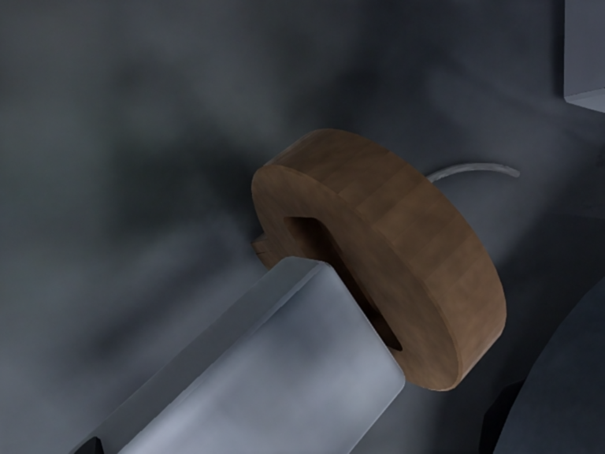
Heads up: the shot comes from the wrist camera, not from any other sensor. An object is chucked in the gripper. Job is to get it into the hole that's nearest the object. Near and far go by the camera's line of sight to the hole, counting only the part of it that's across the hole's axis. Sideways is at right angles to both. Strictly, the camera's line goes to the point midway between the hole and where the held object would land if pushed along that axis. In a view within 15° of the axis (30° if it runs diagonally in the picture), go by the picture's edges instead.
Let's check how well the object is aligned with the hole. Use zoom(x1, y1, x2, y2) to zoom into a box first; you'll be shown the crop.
zoom(200, 124, 530, 454)
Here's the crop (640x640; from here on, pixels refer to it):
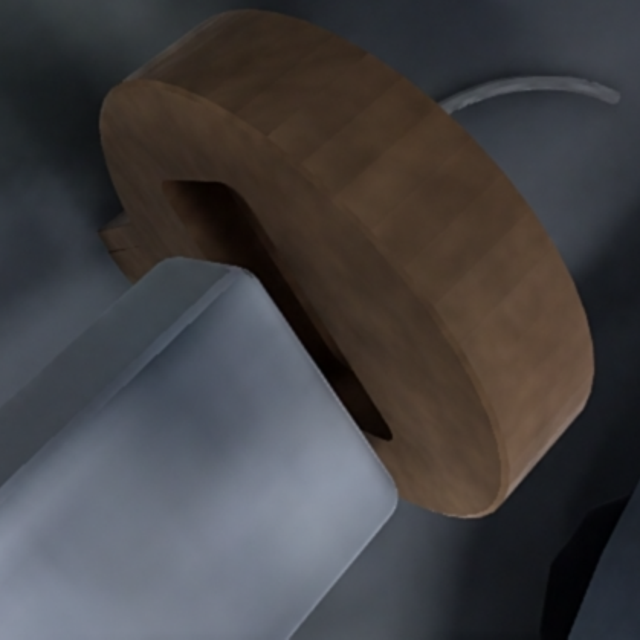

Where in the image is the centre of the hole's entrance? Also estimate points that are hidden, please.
(273, 309)

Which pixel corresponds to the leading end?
(290, 368)

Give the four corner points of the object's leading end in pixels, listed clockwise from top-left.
(175, 249), (254, 262), (410, 493), (318, 451)

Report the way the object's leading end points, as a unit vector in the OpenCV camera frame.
[0.70, -0.62, 0.36]

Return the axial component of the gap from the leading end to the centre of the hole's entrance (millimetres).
5.4 mm

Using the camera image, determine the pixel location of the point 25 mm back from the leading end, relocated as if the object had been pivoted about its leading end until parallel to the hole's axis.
(188, 466)

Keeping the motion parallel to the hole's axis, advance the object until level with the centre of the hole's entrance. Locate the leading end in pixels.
(311, 349)

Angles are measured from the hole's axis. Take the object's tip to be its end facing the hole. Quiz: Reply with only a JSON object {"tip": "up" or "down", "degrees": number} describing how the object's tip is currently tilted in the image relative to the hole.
{"tip": "up", "degrees": 2}

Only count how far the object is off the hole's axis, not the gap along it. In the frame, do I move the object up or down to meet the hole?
up

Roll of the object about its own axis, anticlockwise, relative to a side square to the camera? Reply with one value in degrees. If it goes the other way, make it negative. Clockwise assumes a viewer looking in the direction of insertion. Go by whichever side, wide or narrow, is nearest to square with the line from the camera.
-32

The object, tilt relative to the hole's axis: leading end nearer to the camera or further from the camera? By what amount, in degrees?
further, 1 degree

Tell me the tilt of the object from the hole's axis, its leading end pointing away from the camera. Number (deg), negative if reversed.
1
